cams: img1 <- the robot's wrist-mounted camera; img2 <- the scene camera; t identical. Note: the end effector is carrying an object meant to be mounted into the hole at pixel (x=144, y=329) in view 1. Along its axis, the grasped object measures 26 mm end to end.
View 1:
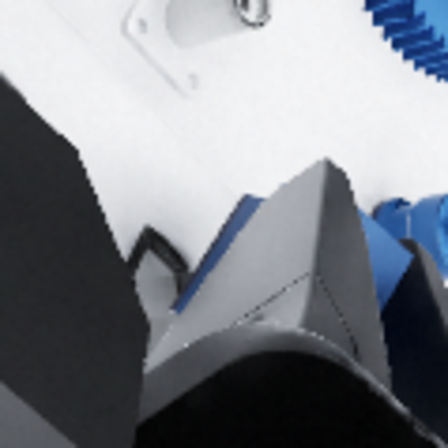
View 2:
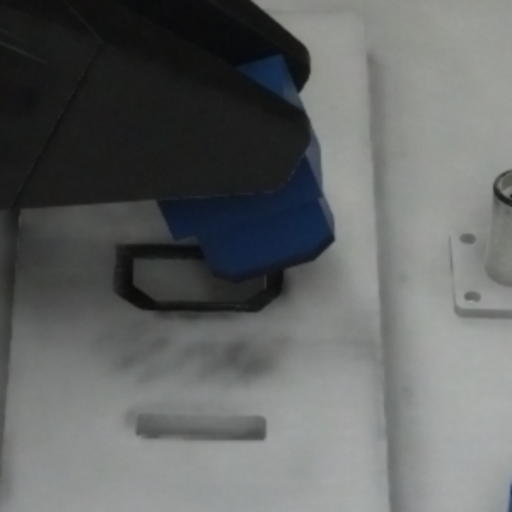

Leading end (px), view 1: x=229, y=269
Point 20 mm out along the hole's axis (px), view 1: x=255, y=314
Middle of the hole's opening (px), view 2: x=199, y=279
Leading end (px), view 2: x=274, y=253
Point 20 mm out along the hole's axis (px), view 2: x=202, y=168
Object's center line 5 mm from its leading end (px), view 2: x=261, y=225
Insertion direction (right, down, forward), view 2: [-0.05, 0.71, 0.70]
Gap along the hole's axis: 7.9 mm
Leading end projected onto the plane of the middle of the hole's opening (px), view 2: x=271, y=296
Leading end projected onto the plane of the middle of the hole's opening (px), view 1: x=188, y=275
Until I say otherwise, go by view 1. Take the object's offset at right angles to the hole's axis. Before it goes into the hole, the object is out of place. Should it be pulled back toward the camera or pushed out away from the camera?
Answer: Pulled back
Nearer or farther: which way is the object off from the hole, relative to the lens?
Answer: Farther
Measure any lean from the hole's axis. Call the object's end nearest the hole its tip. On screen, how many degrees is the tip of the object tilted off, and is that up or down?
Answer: 13°, up
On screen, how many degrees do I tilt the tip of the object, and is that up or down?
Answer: 13°, down
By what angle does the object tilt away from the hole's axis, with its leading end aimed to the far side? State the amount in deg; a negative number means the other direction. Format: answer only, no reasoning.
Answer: +18
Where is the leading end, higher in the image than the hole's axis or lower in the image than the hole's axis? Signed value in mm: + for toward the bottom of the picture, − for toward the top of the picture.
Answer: -5.7
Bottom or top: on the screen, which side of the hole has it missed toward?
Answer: top
